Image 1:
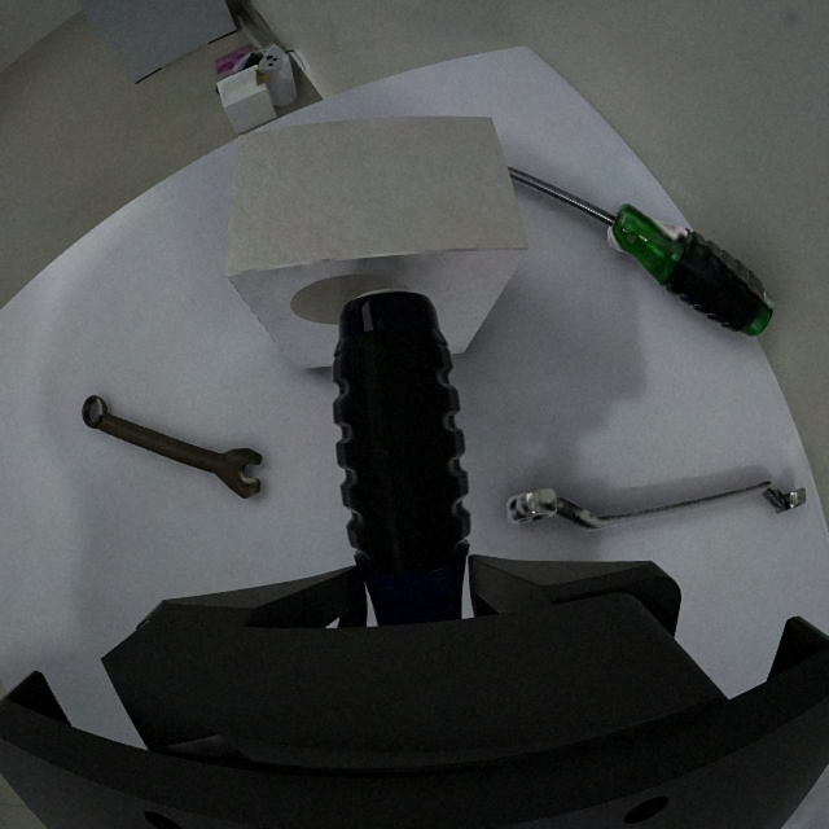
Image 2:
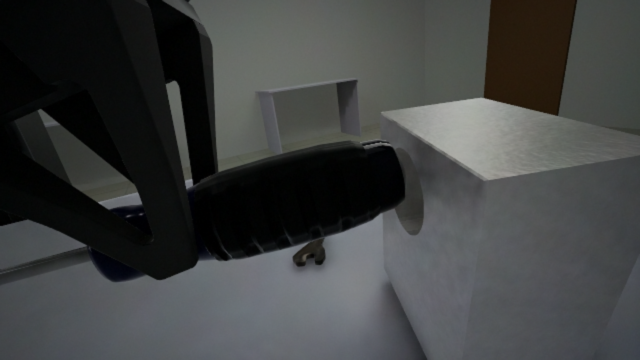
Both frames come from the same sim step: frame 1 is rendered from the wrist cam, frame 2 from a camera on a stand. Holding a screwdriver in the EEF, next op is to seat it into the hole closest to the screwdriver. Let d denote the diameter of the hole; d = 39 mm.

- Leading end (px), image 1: (385, 296)
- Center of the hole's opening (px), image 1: (350, 302)
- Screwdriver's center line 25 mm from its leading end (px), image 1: (394, 383)
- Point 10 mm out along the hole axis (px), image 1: (353, 331)
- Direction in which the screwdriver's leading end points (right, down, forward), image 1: [-0.10, -0.99, 0.02]
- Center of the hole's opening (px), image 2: (404, 191)
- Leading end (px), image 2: (399, 169)
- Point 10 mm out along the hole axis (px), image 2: (382, 195)
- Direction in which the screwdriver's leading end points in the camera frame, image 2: [0.97, -0.26, 0.01]
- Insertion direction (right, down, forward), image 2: [0.99, -0.15, 0.07]
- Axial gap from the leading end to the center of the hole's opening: 6.2 mm
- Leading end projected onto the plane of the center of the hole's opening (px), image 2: (415, 167)
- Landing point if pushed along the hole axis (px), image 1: (383, 277)
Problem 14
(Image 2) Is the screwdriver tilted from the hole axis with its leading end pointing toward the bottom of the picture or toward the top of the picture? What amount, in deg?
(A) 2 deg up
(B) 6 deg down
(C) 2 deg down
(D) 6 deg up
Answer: D
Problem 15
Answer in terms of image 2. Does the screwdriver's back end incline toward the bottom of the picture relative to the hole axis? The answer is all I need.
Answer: Yes
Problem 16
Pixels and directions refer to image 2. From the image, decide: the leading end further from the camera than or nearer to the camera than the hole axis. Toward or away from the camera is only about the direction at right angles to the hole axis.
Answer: Nearer
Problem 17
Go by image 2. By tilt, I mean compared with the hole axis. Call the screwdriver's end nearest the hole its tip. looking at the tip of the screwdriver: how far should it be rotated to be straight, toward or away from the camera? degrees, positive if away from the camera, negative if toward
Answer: +4°
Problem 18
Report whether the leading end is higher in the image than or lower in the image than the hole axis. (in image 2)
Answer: Higher
